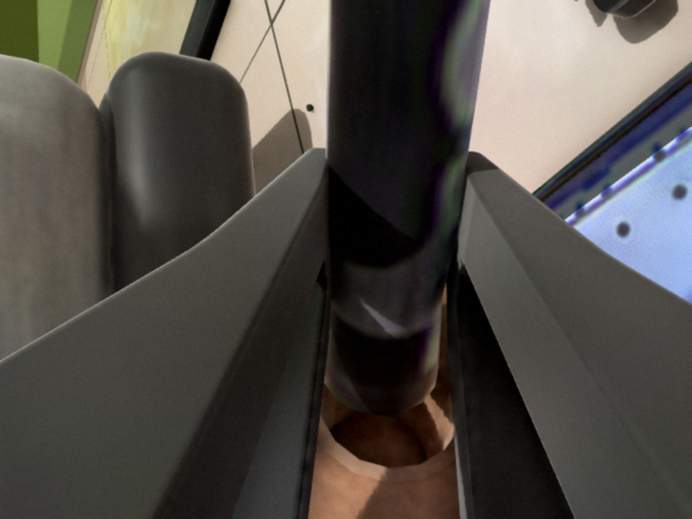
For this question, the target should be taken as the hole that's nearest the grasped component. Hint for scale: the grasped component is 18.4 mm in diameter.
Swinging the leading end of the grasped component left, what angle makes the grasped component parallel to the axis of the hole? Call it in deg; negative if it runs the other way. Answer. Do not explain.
5
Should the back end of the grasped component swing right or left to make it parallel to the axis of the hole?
Right
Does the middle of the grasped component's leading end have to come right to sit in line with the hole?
Yes
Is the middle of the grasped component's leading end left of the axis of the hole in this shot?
Yes
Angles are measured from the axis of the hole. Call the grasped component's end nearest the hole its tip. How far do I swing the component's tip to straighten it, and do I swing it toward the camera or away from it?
9°, away from the camera
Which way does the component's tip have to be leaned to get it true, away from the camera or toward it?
Away
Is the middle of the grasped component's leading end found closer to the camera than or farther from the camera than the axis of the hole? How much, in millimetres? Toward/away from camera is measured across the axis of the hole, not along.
Farther, 2 mm
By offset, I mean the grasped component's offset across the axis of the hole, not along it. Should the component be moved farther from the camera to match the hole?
No
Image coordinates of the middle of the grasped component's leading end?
[378, 371]
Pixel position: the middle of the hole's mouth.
[390, 394]
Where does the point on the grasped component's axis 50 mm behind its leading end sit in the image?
[401, 80]
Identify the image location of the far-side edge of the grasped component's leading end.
[390, 328]
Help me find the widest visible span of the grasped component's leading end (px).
114 px
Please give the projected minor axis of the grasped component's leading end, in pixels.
91 px
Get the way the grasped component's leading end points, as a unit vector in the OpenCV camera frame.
[-0.01, 0.74, 0.67]
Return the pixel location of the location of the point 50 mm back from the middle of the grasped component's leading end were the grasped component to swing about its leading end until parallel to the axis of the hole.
[429, 130]
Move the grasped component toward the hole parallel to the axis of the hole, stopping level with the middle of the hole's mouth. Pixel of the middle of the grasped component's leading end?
[377, 378]
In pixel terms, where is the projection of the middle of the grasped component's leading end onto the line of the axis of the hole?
[392, 388]
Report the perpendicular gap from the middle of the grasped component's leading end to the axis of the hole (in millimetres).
4 mm
